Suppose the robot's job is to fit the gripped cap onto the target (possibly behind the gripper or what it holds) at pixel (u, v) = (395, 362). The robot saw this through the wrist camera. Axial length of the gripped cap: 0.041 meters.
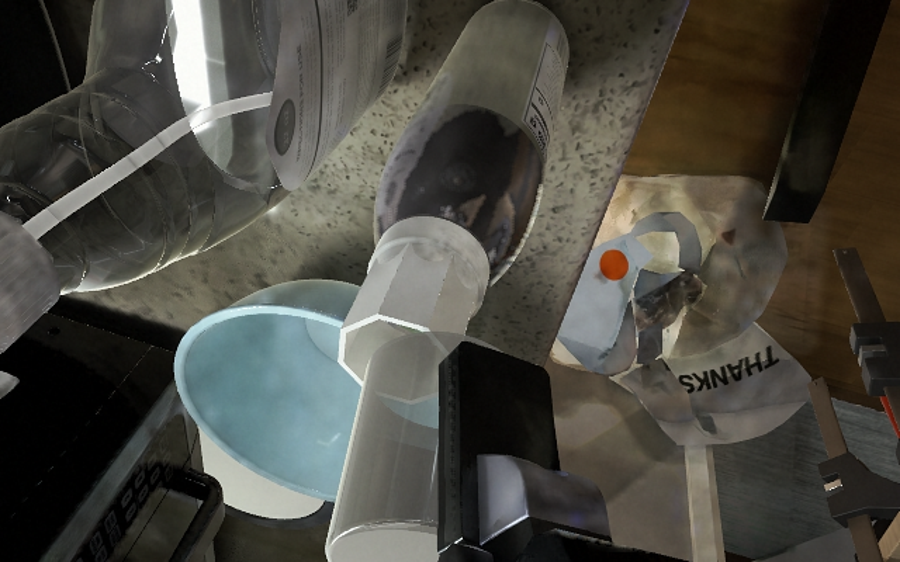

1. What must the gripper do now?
Tilt the gripped cap's back end 6° left and 2° towards the camera, pivoting on its leading end. Move the gripped cap 12 mm left and 6 mm away from the camera. Then slide it straight on.

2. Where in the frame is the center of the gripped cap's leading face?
(445, 386)

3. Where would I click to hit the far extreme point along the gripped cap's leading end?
(428, 429)

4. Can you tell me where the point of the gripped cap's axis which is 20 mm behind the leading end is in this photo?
(433, 466)

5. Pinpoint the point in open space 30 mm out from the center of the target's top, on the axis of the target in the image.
(355, 468)

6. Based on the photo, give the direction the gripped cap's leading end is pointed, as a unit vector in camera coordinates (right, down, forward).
[0.11, -0.68, 0.72]

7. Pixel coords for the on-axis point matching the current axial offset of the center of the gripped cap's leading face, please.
(387, 385)

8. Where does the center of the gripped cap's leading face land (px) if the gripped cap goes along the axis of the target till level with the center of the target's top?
(452, 362)

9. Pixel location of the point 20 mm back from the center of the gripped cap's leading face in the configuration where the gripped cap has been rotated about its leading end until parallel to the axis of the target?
(423, 461)
